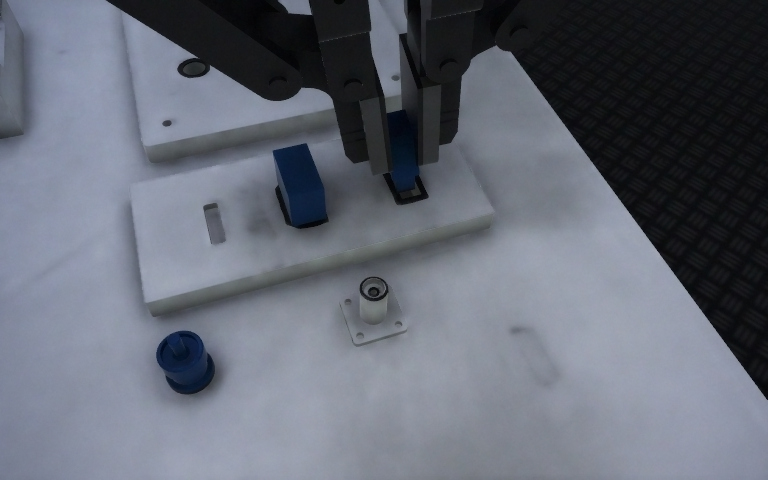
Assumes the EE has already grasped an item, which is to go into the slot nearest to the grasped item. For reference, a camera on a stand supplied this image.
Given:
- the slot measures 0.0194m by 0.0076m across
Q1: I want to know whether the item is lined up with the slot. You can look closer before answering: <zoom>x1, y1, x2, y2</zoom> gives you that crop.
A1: <zoom>320, 70, 470, 220</zoom>
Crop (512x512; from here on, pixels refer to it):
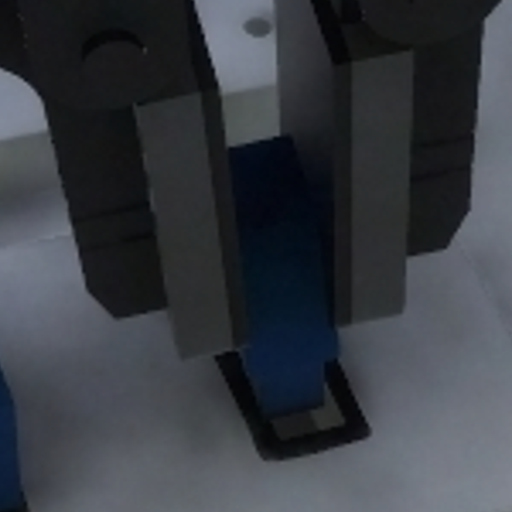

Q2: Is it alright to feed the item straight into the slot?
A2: No. Tilt the item's back end 5° right and 9° away from the camera, pivoting on its leading end. Twist it 6° counterclockwise, as seen from its back end. Shift the item 1.1 mm right and 1.0 mm towards the camera. Then slide it straight in.

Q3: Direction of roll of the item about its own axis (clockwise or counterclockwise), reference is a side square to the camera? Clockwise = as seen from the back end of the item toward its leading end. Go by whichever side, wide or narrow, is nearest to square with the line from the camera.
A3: counterclockwise
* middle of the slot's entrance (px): [281, 363]
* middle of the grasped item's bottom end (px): [272, 342]
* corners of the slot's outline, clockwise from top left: [215, 305], [283, 290], [349, 423], [279, 440]
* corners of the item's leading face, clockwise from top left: [220, 279], [280, 265], [325, 407], [262, 422]
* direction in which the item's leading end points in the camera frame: [0.07, 0.47, 0.88]
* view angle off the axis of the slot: 42°
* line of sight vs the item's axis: 34°
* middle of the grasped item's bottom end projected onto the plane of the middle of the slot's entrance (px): [271, 355]
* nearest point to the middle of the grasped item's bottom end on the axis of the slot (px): [282, 350]
